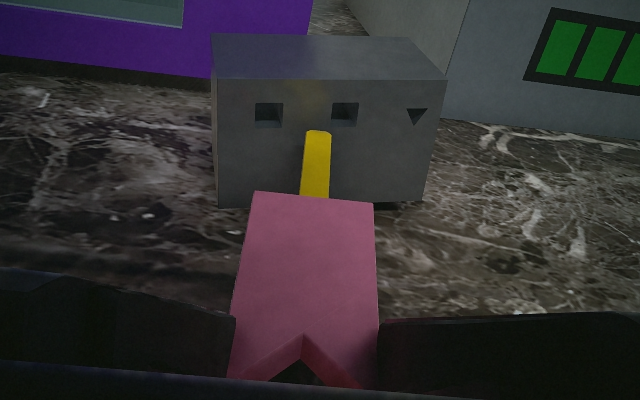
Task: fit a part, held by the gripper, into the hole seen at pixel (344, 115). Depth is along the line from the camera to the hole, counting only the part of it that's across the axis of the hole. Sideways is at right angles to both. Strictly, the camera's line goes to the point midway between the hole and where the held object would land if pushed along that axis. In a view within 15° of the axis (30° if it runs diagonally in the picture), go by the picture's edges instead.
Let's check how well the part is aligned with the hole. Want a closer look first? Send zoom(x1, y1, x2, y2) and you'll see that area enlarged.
zoom(220, 60, 380, 220)
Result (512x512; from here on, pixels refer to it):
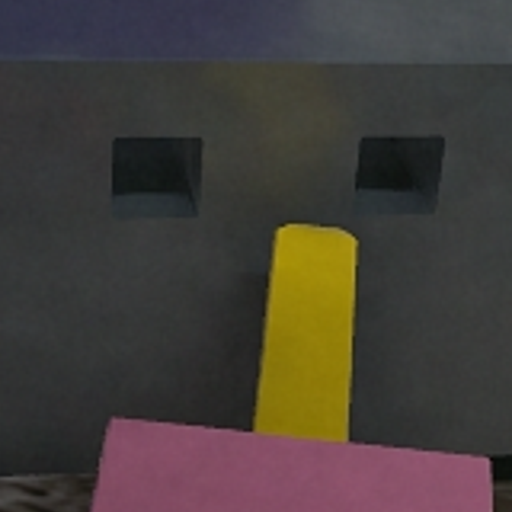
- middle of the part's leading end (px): (313, 247)
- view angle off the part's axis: 33°
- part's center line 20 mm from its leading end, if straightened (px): (363, 367)
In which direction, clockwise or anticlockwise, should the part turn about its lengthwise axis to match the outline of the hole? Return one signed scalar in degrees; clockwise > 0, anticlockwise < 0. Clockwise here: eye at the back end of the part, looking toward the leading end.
-1
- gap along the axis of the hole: 5.9 mm
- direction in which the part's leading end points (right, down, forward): [0.04, -0.63, 0.78]
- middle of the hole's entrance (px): (398, 176)
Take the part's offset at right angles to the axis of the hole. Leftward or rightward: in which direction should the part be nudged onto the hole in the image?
Rightward
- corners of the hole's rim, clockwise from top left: (360, 136), (446, 135), (435, 215), (351, 216)
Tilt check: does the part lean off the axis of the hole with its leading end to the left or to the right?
right
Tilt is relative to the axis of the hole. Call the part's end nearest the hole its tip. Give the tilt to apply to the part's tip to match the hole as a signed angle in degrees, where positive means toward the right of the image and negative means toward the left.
-14°
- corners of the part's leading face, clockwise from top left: (283, 216), (350, 223), (342, 279), (277, 271)
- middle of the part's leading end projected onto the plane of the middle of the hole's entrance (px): (300, 216)
